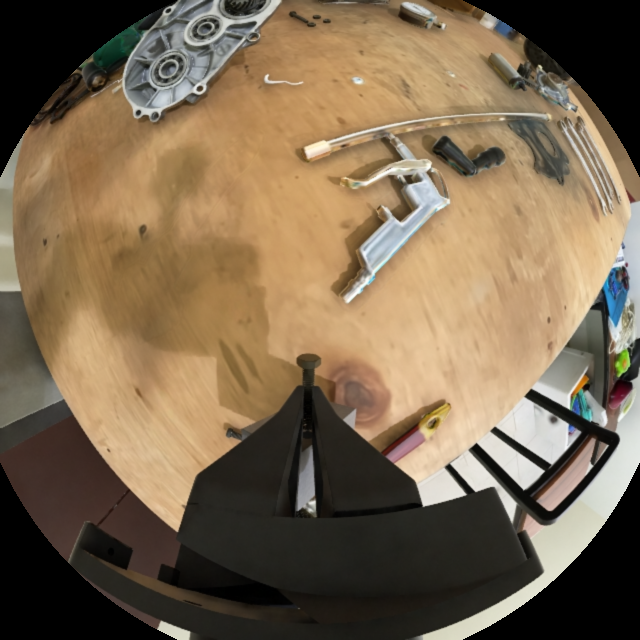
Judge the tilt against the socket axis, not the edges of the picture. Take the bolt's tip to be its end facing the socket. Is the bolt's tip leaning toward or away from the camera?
It's leaning away from the camera.
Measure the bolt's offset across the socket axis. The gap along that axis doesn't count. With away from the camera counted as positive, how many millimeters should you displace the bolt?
-1.6 mm
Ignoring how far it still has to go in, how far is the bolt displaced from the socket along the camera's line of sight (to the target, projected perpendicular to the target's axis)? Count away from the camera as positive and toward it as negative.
+1.6 mm
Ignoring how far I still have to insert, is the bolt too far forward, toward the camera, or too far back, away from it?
It's too far back.
